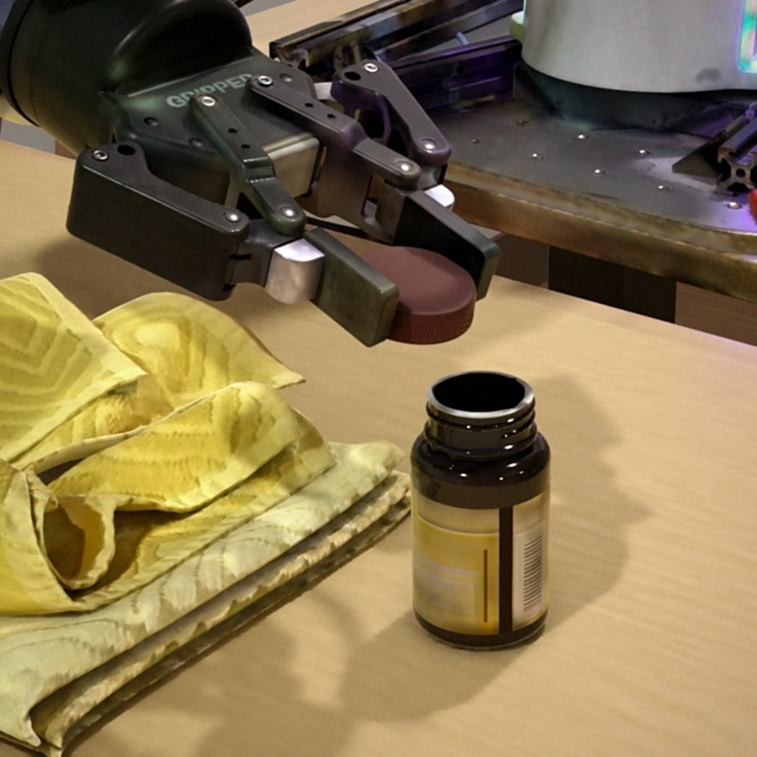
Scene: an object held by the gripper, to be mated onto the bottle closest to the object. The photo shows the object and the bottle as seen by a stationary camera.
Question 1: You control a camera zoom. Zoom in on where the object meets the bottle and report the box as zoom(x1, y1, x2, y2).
zoom(190, 120, 570, 500)
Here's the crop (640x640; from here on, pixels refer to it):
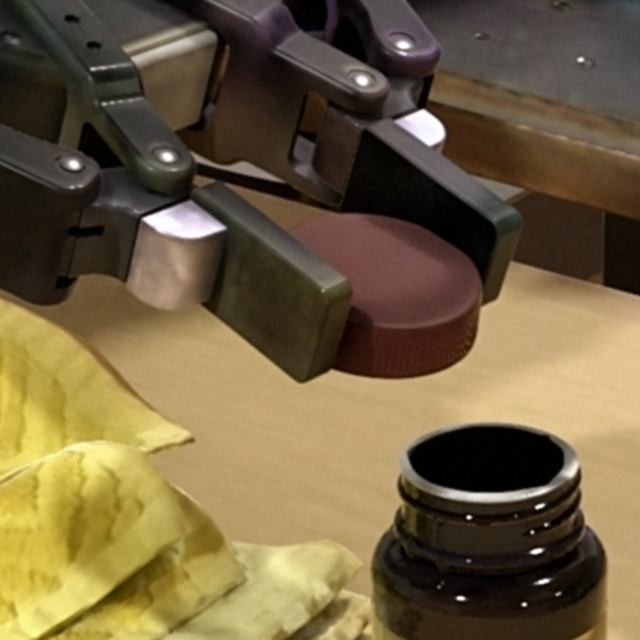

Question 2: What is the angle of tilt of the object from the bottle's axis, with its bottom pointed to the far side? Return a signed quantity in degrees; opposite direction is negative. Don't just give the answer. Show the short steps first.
If it were straight, the object would be seen about 67° from end-on
It's seen about 58° from end-on
Its top leans 67 - 58 = 9° to the near side, so its bottom points to the far side
Answer: 9

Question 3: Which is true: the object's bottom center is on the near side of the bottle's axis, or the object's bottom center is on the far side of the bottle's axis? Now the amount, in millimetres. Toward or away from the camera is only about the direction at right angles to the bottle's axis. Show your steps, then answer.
Bottom at [367, 317], bottle at [489, 459]
Gap along the axis ≈ 34.9 mm
Pushed straight on, it lands at [370, 483]
Its miss has a component of 22.6 px to the near side
Scale that way ≈ 2.26 px/mm
Offset = 22.6 / 2.26 = 10.0 mm
Answer: 10.0 mm to the near side

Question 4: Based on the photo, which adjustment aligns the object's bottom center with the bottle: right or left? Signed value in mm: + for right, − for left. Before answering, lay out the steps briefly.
Bottom at [367, 317], bottle at [489, 459]
Gap along the axis ≈ 34.9 mm
Pushed straight on, it lands at [370, 483]
Its miss has a component of 118.4 px left
Scale that way ≈ 5.15 px/mm
Offset = 118.4 / 5.15 = 23.0 mm
Answer: 23.0

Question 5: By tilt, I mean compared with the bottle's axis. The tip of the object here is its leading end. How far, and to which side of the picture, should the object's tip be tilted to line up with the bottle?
10° to the right

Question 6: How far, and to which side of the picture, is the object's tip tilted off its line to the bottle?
10° to the left

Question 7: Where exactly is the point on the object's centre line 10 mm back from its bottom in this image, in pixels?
[376, 272]

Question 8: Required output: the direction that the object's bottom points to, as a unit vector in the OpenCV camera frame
[-0.15, 0.81, 0.56]

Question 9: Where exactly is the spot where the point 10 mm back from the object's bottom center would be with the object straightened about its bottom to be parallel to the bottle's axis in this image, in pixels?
[367, 268]
